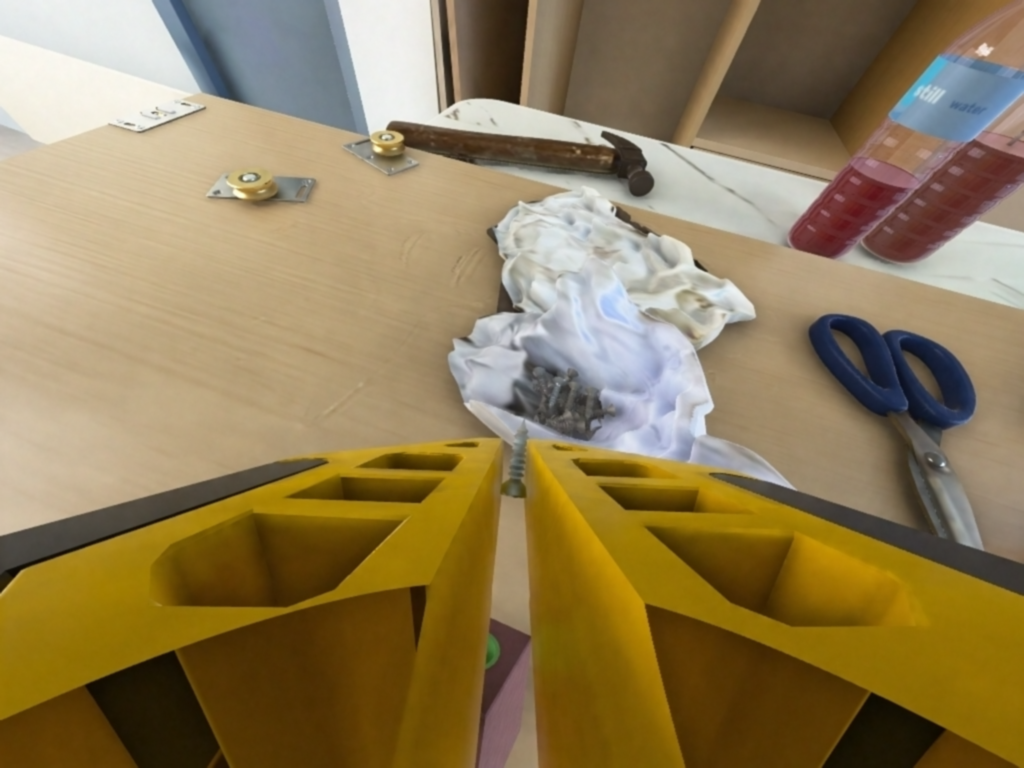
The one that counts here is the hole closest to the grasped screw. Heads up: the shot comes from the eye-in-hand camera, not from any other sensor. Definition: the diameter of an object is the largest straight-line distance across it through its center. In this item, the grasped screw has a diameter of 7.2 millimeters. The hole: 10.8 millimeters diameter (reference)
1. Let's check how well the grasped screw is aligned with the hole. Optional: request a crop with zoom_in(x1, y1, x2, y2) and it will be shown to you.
zoom_in(300, 288, 780, 768)
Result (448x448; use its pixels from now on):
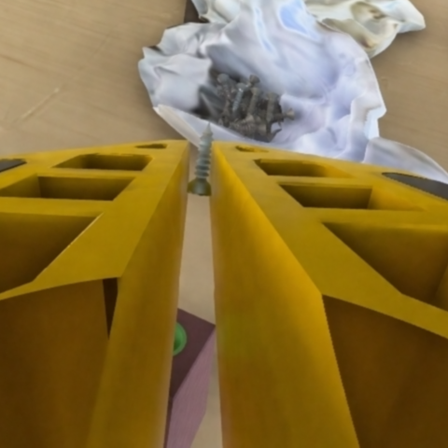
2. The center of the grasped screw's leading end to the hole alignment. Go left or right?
Left
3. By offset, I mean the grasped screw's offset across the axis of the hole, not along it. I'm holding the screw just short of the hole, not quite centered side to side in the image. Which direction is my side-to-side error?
Rightward.
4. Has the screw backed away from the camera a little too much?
No
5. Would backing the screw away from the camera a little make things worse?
No
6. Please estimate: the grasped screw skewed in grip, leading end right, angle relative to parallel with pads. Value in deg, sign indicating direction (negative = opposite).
-7
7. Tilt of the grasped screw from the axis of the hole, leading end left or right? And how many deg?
0°
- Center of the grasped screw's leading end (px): [198, 193]
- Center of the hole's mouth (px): [158, 335]
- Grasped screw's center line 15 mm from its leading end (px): [208, 128]
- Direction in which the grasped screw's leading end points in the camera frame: [-0.15, 0.99, -0.08]
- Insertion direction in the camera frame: [-0.15, 0.99, -0.08]
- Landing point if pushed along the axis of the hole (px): [176, 347]
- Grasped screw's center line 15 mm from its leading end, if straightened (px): [208, 128]
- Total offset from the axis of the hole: 5.1 mm
